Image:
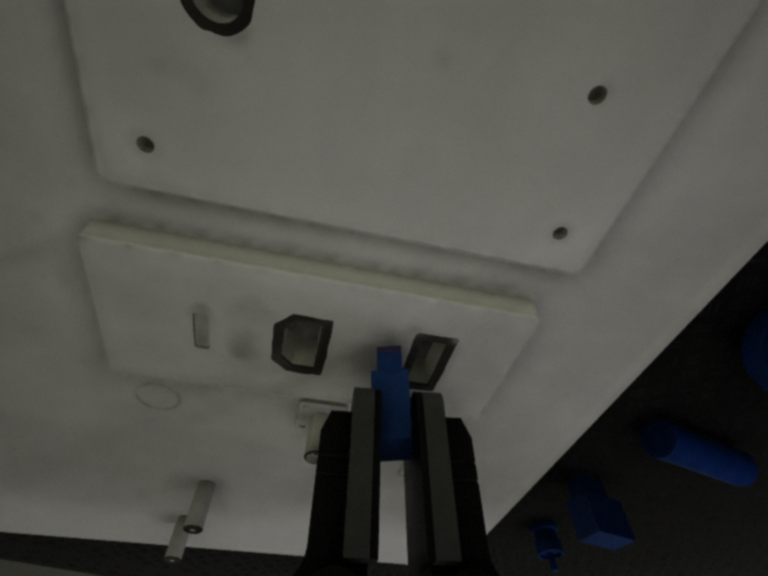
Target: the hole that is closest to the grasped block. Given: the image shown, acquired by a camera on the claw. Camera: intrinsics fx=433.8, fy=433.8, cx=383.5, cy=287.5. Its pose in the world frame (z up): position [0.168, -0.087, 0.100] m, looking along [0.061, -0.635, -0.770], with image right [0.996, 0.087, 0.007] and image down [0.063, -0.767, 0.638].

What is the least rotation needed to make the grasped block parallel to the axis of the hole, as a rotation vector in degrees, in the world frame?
[1, 0, 0]

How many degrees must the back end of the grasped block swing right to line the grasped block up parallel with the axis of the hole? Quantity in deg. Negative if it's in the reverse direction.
0

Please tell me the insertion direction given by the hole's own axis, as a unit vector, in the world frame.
[0.00, 0.00, -1.00]

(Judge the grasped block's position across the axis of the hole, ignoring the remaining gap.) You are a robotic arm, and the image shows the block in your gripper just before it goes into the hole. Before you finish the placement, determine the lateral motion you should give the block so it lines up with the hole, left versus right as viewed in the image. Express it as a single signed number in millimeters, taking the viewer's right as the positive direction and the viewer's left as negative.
+10.1 mm

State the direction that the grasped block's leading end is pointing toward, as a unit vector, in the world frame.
[-0.01, -0.01, -1.00]

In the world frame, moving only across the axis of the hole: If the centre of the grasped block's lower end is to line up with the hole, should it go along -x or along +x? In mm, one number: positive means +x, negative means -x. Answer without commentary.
10.4

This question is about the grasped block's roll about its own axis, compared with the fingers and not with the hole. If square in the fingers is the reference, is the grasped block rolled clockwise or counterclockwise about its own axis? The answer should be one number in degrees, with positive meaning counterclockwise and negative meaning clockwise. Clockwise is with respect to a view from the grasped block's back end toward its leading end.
11

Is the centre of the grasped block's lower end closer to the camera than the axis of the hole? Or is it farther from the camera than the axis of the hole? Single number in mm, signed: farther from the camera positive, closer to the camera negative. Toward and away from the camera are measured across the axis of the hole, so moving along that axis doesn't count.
-2.8

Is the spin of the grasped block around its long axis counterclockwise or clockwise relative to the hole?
Counterclockwise

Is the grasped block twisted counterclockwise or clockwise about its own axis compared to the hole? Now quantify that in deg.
Counterclockwise, 18°
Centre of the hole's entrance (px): [425, 364]
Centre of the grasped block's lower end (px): [391, 368]
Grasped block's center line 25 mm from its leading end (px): [394, 447]
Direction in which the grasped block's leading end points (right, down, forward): [-0.01, -0.63, 0.78]
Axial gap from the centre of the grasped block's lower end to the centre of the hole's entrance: 3.0 mm
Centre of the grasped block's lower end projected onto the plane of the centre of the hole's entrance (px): [391, 360]
